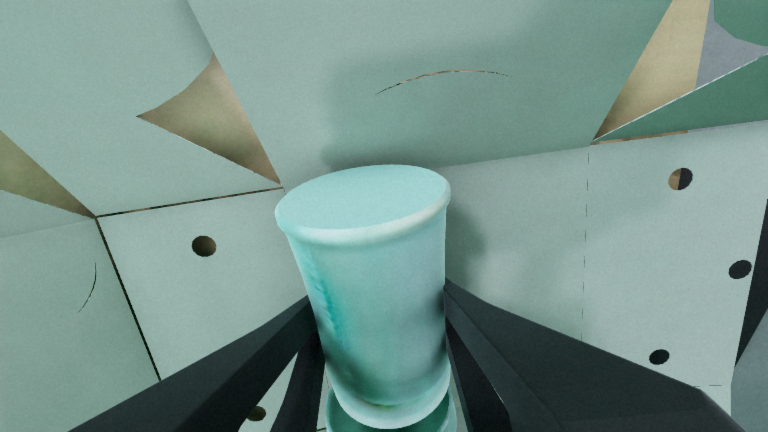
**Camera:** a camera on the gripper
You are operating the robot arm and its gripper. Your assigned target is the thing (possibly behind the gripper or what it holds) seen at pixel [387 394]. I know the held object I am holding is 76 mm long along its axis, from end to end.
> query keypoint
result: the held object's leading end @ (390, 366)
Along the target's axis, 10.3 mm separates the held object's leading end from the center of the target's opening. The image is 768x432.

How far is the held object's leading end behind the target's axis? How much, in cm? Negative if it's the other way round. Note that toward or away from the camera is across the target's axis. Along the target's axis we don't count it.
0.3
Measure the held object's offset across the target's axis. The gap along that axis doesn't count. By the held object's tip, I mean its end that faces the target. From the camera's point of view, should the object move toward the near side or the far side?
Toward the near side.
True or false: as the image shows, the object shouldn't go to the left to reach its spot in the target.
False
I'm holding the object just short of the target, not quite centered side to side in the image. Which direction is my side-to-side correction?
Leftward.
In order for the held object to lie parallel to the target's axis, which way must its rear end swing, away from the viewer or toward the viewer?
Away
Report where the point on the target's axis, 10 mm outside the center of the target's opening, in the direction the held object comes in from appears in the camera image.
(384, 374)
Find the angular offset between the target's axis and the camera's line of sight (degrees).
45°
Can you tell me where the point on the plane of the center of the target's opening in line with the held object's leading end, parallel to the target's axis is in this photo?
(393, 387)
